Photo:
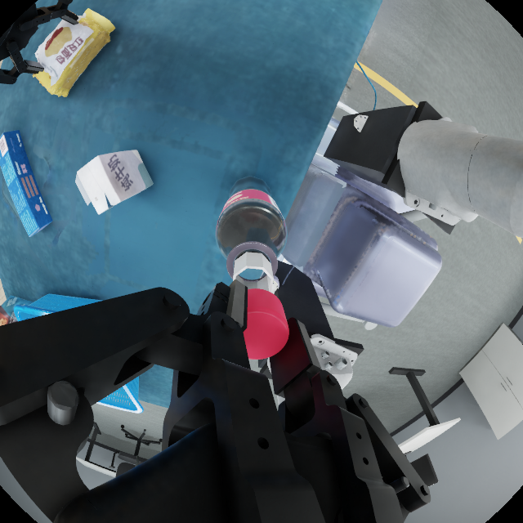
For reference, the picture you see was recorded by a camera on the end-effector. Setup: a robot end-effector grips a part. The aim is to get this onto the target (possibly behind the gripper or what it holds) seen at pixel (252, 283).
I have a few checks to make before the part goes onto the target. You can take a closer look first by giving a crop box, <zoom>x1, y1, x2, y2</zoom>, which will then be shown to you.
<zoom>200, 250, 330, 380</zoom>
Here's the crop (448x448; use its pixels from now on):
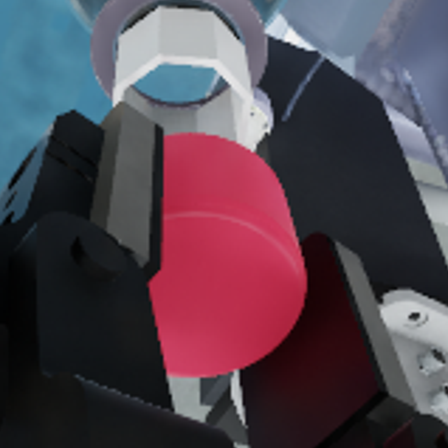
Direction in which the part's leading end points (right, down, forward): [-0.06, -0.32, 0.95]

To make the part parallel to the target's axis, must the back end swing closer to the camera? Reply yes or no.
No

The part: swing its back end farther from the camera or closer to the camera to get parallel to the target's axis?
Farther
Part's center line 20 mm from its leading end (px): [194, 299]

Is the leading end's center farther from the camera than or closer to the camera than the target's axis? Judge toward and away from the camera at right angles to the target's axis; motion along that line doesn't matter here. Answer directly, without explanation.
Farther

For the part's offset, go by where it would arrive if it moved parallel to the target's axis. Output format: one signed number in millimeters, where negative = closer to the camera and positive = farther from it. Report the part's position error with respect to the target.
6.0
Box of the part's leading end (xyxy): [90, 132, 287, 299]
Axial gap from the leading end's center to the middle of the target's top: 19.9 mm
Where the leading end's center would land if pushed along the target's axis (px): [186, 145]
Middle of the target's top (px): [181, 116]
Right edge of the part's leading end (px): [287, 216]
